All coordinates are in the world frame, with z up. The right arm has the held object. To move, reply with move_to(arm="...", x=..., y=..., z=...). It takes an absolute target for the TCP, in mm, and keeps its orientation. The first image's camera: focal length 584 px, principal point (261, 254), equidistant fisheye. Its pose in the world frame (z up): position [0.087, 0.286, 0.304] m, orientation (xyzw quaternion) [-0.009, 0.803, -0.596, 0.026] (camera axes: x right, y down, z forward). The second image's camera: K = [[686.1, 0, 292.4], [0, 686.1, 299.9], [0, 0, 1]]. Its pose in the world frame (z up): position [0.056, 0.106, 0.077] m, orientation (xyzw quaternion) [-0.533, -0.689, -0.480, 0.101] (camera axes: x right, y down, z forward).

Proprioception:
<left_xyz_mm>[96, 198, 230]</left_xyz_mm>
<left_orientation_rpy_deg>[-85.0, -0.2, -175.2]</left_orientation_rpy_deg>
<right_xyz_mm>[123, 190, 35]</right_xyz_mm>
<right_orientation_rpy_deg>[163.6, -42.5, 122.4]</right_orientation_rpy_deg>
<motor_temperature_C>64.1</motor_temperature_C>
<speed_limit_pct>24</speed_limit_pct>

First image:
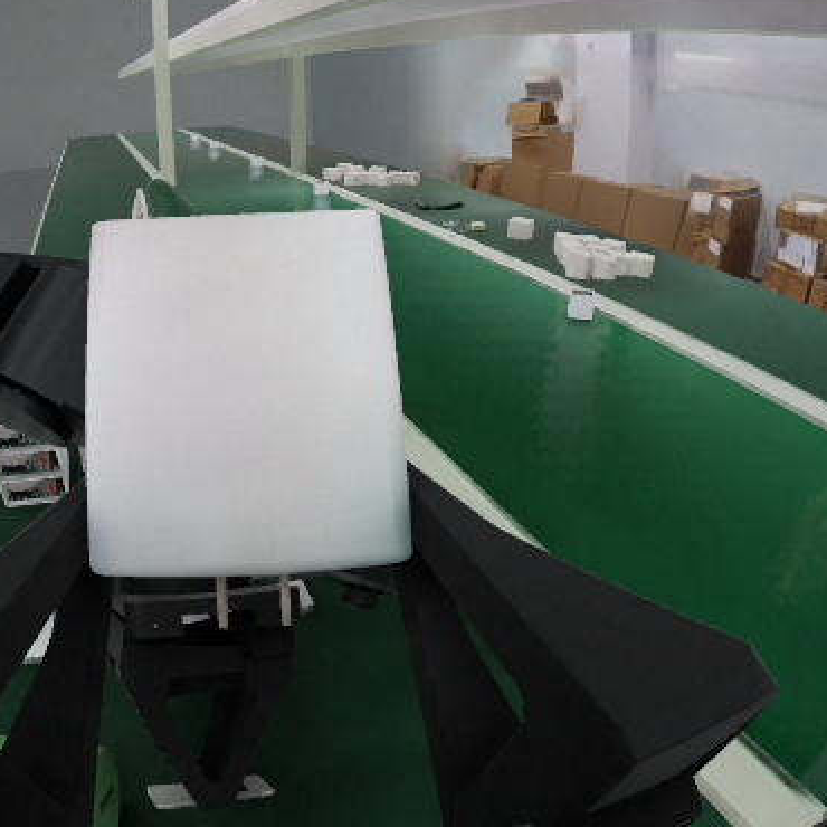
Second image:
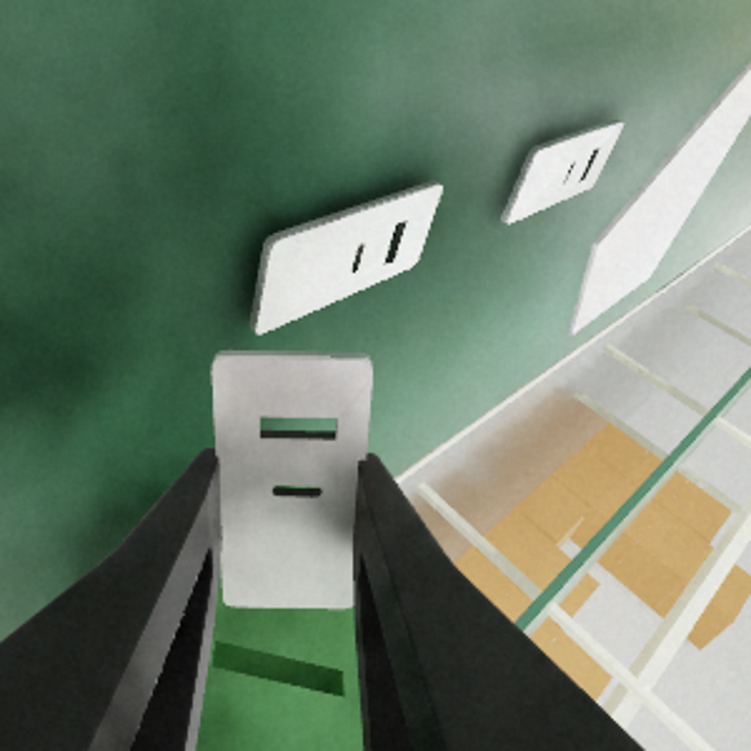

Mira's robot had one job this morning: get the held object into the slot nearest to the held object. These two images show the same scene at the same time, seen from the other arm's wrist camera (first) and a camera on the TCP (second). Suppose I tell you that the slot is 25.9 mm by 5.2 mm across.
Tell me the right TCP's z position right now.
35 mm

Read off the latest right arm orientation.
[163.6, -42.5, 122.4]
